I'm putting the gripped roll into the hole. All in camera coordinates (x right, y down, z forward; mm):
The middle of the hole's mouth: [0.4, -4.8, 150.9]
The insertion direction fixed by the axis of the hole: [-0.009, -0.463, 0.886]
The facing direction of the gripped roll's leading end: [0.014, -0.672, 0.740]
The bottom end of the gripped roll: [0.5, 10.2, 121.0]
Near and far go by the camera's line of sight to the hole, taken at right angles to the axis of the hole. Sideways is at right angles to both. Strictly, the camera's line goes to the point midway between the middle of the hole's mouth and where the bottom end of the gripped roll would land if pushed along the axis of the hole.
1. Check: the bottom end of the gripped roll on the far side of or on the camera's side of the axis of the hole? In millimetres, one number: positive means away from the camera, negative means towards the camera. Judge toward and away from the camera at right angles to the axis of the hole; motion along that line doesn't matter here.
-0.6
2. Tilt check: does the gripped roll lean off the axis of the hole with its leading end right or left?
Right
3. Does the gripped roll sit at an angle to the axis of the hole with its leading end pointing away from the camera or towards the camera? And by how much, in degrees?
Towards, 15 degrees
